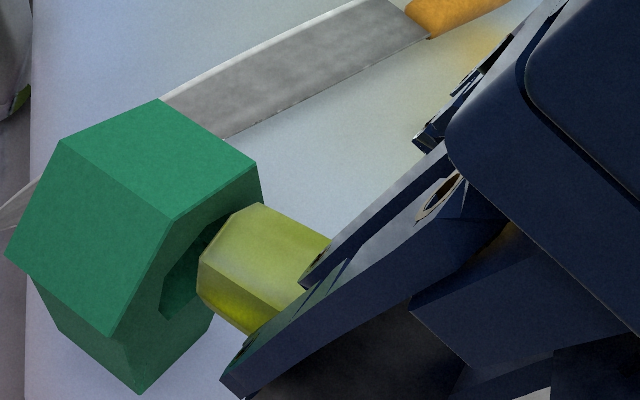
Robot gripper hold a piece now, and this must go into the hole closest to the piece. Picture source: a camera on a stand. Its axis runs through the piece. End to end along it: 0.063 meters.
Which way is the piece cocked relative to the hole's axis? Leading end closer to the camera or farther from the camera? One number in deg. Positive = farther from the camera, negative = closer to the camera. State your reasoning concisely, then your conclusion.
If it were straight, the piece would be seen about 72° from end-on
It's seen about 66° from end-on
Its tail end leans 72 - 66 = 6° closer to the camera, so its leading end points farther from the camera
=> 6
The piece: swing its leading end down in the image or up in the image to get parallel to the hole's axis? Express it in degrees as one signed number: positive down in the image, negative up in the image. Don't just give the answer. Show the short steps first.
Leading end at [229, 249]
20 mm back along its center line: [288, 287]
If it were straight, that would be at [287, 291]
The difference has a component of 2.9 px up in the image
At about 3.82 px/mm, that's 2.9 / 3.82 = 0.8 mm
Its tail end leans asin(0.8 / 20) = 2° that way, so its leading end points down in the image
=> -2
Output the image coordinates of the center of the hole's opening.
[200, 264]
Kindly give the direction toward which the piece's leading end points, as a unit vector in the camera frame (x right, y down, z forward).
[-0.83, -0.47, 0.31]
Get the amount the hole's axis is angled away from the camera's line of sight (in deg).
71°
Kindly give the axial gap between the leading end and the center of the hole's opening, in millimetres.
4.5 mm
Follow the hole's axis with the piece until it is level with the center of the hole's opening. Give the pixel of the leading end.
[216, 241]
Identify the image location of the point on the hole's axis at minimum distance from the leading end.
[213, 273]
